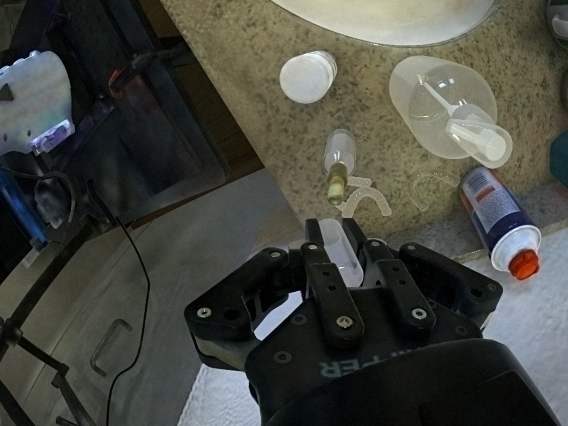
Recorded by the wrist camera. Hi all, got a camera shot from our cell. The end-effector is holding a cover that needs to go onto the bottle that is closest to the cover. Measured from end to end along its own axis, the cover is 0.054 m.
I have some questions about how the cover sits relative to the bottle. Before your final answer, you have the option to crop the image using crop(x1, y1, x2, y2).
crop(270, 180, 390, 300)
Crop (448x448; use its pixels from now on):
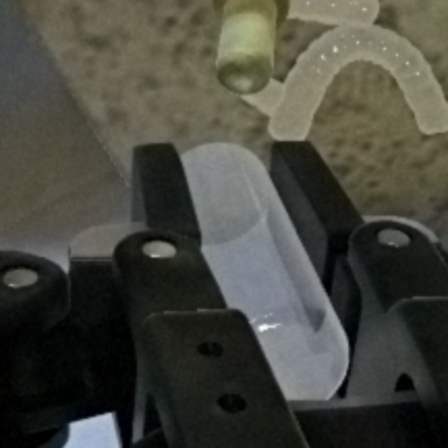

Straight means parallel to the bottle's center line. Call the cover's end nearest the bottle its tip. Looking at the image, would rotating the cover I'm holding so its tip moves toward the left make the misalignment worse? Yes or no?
Yes

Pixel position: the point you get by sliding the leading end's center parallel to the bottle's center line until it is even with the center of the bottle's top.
x=230, y=88

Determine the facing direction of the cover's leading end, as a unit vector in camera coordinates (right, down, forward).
[-0.02, -0.37, 0.93]

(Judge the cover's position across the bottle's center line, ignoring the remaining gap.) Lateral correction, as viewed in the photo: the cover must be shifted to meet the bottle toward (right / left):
Right

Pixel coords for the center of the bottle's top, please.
x=243, y=74

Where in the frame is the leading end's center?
x=214, y=195

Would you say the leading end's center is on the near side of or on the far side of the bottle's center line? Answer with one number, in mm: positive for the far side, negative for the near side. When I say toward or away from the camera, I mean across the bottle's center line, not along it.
4.1

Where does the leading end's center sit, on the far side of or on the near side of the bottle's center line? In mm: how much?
4.1 mm to the far side

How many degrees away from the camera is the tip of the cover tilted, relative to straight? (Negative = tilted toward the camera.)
17°

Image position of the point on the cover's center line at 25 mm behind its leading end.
x=240, y=262
